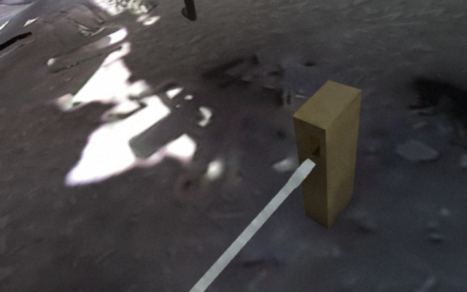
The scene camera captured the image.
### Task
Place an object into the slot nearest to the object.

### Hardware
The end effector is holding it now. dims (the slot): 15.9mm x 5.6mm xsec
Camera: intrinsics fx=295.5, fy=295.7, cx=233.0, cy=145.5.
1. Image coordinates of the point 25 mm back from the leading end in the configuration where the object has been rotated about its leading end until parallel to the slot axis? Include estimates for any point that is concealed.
(280, 198)
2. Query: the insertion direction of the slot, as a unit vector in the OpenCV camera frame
[0.68, -0.64, 0.37]
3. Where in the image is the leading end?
(309, 164)
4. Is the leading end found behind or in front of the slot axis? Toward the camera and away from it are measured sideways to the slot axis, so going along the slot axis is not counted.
Behind
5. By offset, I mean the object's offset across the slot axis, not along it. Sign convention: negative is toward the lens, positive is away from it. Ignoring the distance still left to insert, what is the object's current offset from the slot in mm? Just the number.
5.0
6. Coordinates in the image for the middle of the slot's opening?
(315, 146)
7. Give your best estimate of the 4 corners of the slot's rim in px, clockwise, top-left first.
(309, 134), (319, 138), (320, 158), (311, 154)
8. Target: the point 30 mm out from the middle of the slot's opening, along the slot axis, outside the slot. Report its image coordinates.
(279, 186)
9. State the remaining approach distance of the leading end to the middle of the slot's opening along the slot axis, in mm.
7.2 mm
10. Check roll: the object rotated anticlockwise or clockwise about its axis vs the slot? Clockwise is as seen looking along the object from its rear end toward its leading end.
Clockwise
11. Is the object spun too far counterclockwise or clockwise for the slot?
Clockwise
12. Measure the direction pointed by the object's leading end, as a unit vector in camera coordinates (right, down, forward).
[0.68, -0.63, 0.37]
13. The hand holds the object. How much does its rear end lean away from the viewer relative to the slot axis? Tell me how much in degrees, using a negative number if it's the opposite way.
0
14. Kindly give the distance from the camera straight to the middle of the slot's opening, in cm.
15.9 cm
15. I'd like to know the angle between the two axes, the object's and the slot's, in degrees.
0 deg
